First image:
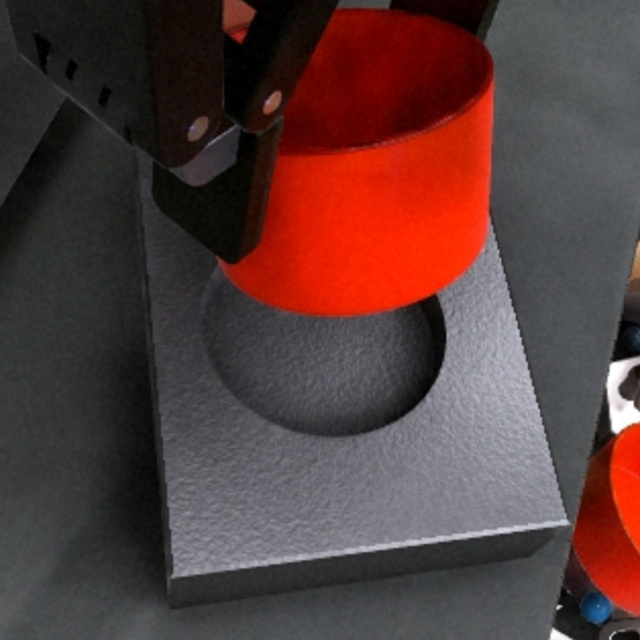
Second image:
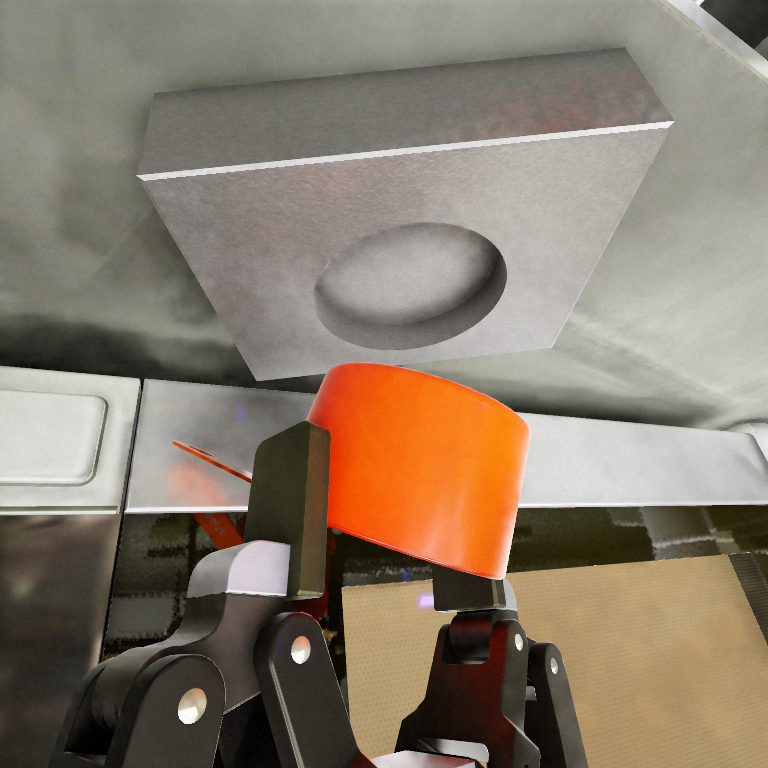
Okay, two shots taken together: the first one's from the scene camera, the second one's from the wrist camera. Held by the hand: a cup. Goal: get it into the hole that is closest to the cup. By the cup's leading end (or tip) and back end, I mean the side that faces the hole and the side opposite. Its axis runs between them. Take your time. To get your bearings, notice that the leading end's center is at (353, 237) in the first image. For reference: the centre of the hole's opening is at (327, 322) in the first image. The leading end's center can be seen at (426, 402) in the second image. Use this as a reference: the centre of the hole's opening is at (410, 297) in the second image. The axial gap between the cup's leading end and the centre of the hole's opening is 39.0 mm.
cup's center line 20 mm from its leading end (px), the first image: (343, 158)
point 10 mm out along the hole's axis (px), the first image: (333, 303)
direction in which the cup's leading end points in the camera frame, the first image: [0.04, 0.74, 0.67]
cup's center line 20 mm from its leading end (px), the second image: (406, 467)
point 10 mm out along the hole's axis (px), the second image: (414, 322)
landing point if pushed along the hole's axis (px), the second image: (408, 297)
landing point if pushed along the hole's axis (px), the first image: (328, 320)
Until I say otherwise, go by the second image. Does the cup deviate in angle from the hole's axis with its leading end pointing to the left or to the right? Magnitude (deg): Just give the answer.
right, 26°
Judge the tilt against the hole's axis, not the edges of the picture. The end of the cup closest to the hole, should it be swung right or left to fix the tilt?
It should be swung left.
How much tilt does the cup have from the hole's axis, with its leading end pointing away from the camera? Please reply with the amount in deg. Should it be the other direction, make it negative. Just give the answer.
-10
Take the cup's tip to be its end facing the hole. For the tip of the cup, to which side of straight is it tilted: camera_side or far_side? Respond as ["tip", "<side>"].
["tip", "camera_side"]
